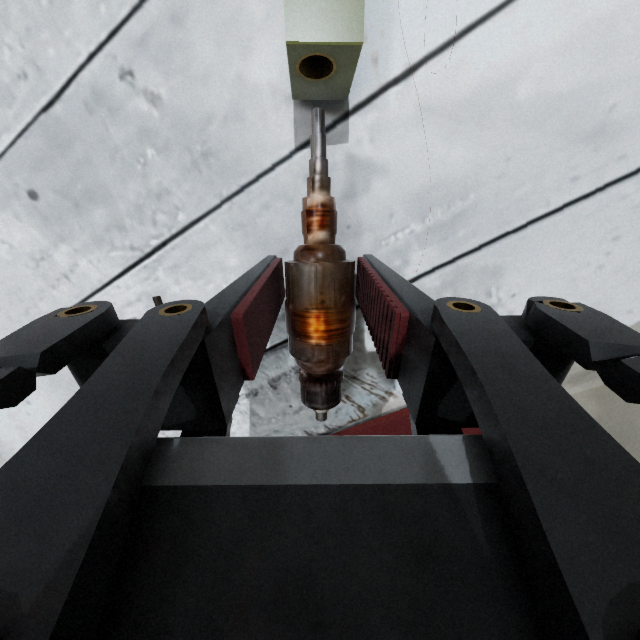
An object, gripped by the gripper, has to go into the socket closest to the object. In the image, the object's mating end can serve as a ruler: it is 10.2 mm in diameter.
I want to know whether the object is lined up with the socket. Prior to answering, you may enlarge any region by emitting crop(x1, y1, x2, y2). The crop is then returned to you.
crop(180, 0, 440, 260)
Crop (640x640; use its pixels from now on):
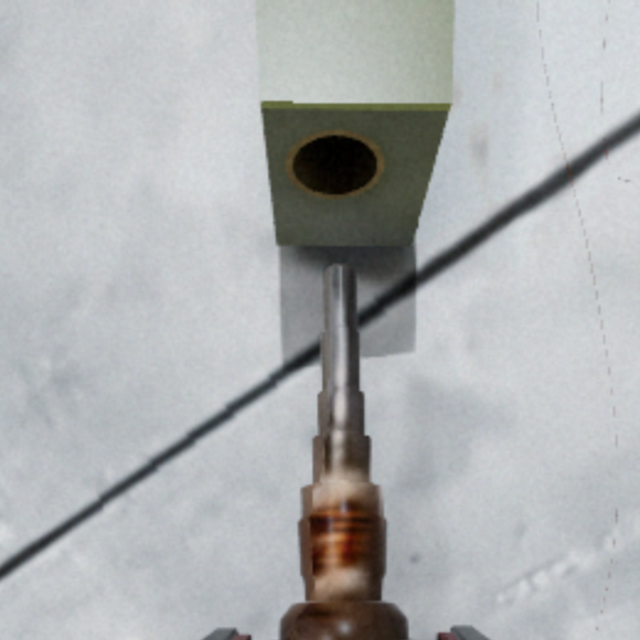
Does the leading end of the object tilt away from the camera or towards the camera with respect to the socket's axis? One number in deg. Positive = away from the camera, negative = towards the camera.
+1
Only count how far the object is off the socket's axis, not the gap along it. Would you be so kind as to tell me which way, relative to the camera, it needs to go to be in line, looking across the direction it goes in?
Away from the camera
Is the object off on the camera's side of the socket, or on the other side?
the camera's side
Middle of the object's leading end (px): [339, 270]
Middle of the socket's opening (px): [335, 167]
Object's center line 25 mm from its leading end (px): [341, 442]
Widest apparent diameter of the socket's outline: 85 px
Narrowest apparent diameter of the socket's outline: 59 px
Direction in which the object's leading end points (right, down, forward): [-0.01, -0.96, -0.30]
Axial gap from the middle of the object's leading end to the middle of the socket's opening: 17.0 mm
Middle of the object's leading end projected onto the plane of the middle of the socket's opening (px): [337, 137]
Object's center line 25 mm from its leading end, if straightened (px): [343, 443]
